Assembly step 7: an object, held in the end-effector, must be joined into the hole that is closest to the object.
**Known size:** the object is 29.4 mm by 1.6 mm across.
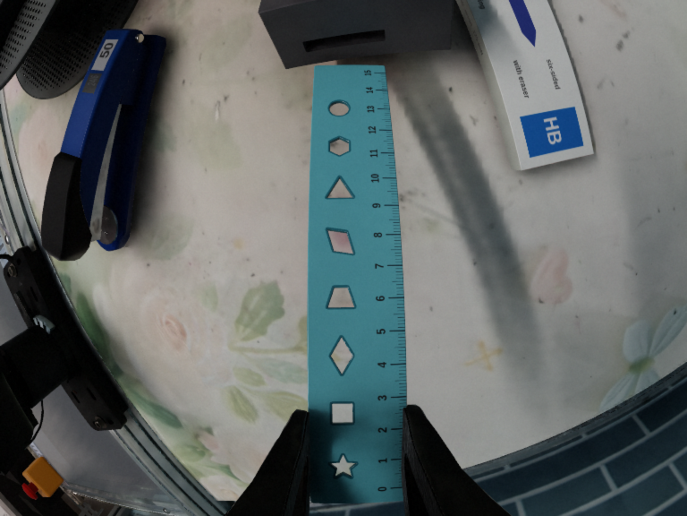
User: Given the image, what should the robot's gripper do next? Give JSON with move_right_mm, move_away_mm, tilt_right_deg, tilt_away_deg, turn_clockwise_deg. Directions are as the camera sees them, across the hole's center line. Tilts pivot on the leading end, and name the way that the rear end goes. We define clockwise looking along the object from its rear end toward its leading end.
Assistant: {"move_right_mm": -1.7, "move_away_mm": -8.2, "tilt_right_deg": 1, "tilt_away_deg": 0, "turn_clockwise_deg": -11}

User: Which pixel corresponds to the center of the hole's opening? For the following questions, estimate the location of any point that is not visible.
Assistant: (344, 40)

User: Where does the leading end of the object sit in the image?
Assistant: (349, 65)

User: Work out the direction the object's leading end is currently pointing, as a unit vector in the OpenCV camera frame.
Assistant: [-0.01, -0.97, 0.25]

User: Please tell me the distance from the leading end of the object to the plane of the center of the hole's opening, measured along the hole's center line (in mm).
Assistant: 7.8

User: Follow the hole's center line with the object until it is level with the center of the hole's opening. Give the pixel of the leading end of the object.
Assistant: (349, 54)
